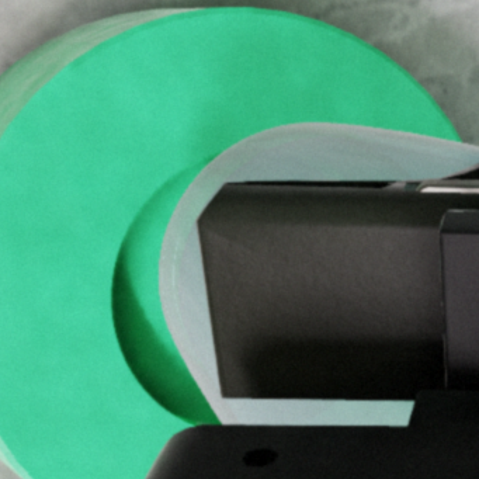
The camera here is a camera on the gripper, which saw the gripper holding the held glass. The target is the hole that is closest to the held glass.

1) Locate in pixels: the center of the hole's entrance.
(261, 293)

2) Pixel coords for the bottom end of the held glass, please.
(297, 261)

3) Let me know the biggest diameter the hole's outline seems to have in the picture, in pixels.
293 px

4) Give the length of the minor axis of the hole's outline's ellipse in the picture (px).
276 px

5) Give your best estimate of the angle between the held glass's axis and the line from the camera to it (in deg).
32°

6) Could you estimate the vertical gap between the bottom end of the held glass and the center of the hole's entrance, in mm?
20.4 mm

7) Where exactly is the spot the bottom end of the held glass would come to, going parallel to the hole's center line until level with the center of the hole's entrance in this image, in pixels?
(254, 248)

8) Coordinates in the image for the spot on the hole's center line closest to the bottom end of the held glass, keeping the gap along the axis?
(304, 309)

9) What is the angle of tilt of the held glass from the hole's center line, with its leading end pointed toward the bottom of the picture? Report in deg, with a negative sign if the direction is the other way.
-9

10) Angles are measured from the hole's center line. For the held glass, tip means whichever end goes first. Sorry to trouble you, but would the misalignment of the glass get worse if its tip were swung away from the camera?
No

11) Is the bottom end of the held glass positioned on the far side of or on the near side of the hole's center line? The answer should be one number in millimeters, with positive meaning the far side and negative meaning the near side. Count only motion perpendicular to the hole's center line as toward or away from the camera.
-4.7

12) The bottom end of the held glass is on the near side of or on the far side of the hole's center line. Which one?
near side
